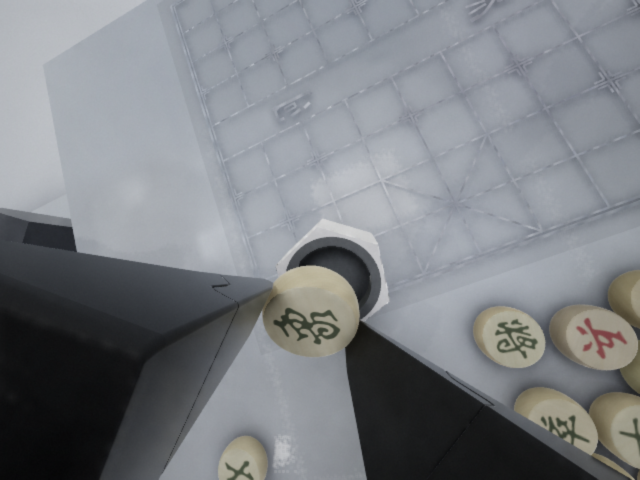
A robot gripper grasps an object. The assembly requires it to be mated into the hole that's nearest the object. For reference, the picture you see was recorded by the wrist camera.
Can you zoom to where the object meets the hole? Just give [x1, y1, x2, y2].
[250, 220, 420, 390]
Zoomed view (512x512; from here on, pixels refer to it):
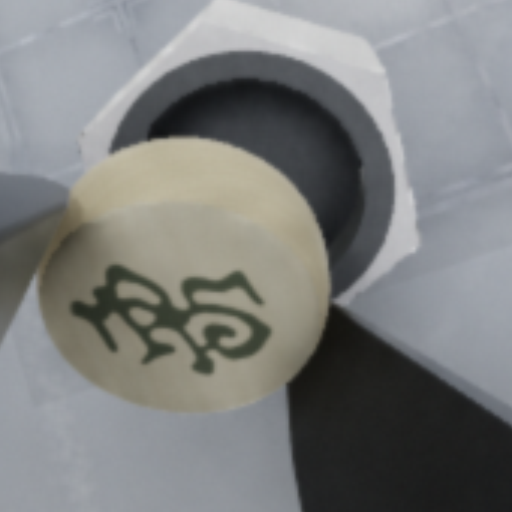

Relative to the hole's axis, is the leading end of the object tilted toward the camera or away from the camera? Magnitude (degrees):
Toward, 12°

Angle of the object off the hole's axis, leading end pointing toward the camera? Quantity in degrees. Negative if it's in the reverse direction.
12

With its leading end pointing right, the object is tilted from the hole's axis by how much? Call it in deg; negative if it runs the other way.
-4
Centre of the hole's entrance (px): [247, 192]
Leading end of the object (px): [189, 243]
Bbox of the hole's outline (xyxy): [132, 79, 365, 298]
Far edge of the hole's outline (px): [224, 294]
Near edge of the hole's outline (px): [271, 81]
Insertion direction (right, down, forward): [0.10, -0.21, 0.97]
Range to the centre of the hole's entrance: 11.6 cm
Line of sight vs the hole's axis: 23°
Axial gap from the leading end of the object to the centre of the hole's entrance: 20 mm
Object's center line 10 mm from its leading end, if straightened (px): [178, 281]
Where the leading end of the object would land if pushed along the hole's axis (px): [205, 186]
